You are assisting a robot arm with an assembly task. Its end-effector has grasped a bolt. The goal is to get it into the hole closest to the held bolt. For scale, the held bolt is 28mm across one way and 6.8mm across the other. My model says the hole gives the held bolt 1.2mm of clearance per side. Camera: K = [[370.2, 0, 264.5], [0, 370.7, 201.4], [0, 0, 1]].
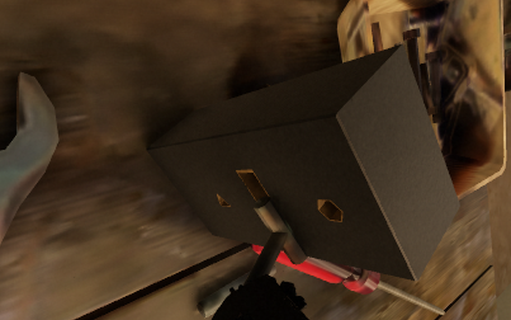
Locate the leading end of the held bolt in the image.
x=285, y=225
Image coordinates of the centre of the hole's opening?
x=266, y=205
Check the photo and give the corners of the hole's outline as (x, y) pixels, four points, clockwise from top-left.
x=238, y=173, x=253, y=172, x=294, y=236, x=278, y=233
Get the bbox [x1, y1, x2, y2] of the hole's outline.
[238, 172, 294, 236]
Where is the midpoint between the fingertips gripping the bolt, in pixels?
x=255, y=293
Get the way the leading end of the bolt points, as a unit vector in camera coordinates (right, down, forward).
[0.40, -0.65, 0.65]
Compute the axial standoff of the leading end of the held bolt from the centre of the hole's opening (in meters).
0.0015 m
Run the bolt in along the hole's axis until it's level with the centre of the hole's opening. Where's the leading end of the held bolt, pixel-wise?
x=287, y=222
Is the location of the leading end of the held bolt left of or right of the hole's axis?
Right
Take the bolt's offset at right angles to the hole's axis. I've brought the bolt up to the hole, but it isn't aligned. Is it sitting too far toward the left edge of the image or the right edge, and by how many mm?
The right edge, 9.6 mm
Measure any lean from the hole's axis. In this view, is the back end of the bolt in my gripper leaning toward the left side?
No
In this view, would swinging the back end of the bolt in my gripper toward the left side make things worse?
No
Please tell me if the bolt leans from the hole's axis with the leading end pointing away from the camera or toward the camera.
Away
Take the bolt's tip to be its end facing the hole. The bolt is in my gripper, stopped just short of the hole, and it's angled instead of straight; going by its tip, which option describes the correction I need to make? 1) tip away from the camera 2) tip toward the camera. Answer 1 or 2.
2
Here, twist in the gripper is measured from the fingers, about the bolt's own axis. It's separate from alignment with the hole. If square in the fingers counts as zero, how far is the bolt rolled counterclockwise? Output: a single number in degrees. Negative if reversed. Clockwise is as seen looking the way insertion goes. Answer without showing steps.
-0.4
